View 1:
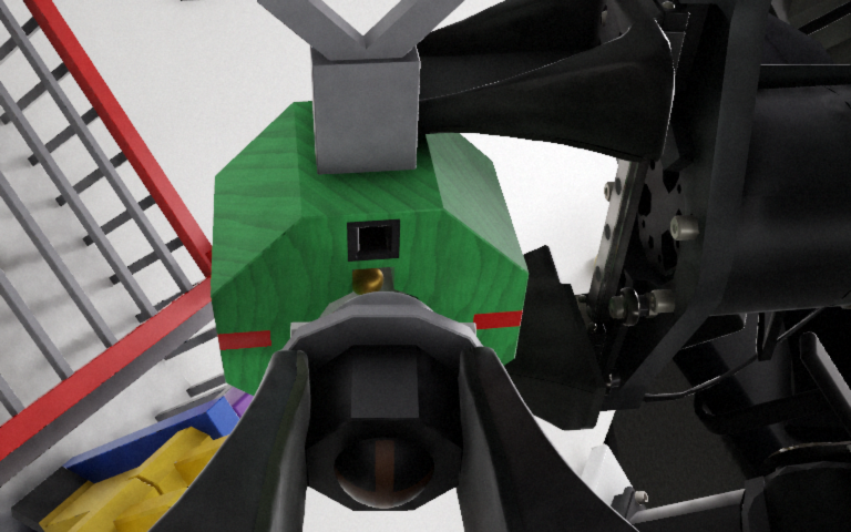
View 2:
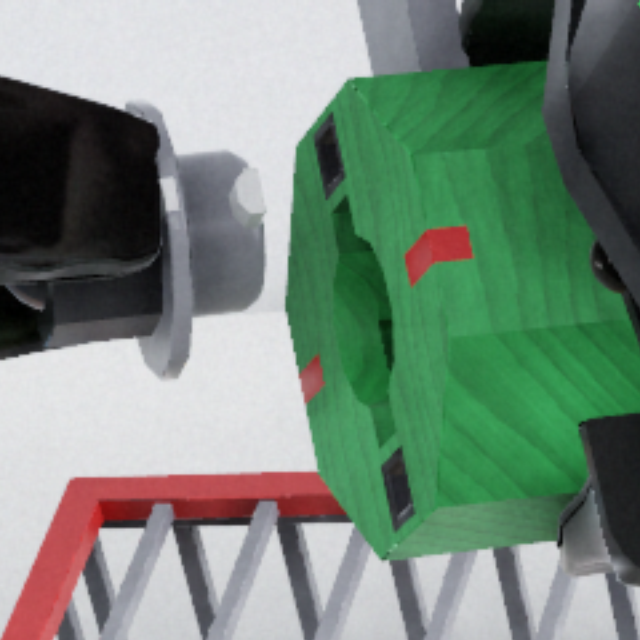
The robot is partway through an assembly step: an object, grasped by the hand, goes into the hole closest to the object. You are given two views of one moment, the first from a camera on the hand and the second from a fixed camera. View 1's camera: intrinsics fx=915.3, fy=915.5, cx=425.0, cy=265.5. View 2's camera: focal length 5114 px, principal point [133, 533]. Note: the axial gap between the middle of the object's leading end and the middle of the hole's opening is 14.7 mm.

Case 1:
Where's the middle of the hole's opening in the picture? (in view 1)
[373, 329]

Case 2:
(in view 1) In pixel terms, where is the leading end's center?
[383, 330]

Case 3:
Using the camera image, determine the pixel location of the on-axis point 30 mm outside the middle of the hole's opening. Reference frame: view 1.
[389, 443]

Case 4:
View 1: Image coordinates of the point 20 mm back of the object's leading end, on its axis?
[383, 411]

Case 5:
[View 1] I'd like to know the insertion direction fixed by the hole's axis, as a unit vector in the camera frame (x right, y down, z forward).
[-0.14, -0.69, 0.71]

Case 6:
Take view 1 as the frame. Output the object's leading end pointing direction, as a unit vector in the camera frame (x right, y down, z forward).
[-0.04, -0.67, 0.74]

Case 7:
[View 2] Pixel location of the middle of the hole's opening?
[363, 320]

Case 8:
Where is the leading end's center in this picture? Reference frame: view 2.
[249, 229]

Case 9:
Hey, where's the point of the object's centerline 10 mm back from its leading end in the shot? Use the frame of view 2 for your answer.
[183, 236]

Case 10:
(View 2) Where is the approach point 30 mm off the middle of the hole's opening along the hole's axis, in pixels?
[170, 341]

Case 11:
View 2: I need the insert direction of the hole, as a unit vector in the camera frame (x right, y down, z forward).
[0.95, -0.11, 0.29]

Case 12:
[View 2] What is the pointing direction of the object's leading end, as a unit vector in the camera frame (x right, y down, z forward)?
[0.98, -0.12, 0.18]

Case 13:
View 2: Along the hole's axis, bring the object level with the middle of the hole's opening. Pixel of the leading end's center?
[343, 219]

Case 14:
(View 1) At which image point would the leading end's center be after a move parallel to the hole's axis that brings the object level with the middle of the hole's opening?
[375, 277]

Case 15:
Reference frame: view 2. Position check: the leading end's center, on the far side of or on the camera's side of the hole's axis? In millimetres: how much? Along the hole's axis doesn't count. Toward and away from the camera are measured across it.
4.4 mm to the far side

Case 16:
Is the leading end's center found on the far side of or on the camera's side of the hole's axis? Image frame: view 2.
far side

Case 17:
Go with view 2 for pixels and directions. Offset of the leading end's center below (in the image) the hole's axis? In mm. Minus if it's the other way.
-15.1

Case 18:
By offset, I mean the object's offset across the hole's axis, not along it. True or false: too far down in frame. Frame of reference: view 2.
False

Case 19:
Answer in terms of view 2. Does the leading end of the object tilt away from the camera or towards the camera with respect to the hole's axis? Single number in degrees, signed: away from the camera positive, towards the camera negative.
-6

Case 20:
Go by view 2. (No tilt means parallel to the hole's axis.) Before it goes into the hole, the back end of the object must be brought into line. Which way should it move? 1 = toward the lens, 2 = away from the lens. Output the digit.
1
